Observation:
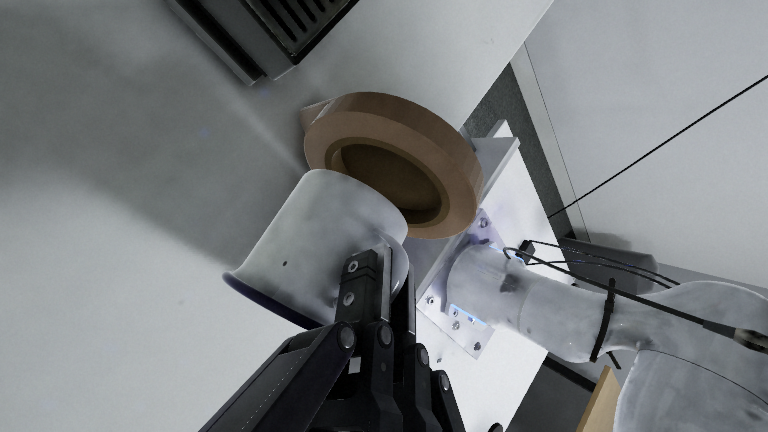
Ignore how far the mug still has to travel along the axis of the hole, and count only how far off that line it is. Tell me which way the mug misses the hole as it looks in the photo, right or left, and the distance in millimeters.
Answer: Left, 11.4 millimeters

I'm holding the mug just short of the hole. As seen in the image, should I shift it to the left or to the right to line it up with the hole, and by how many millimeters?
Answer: To the right, 11.4 mm

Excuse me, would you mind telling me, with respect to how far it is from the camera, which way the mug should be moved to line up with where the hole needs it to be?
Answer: Nearer the camera

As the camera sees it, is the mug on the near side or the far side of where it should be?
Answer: the far side

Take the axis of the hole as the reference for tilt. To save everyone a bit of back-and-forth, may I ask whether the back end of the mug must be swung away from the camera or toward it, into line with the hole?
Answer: Toward
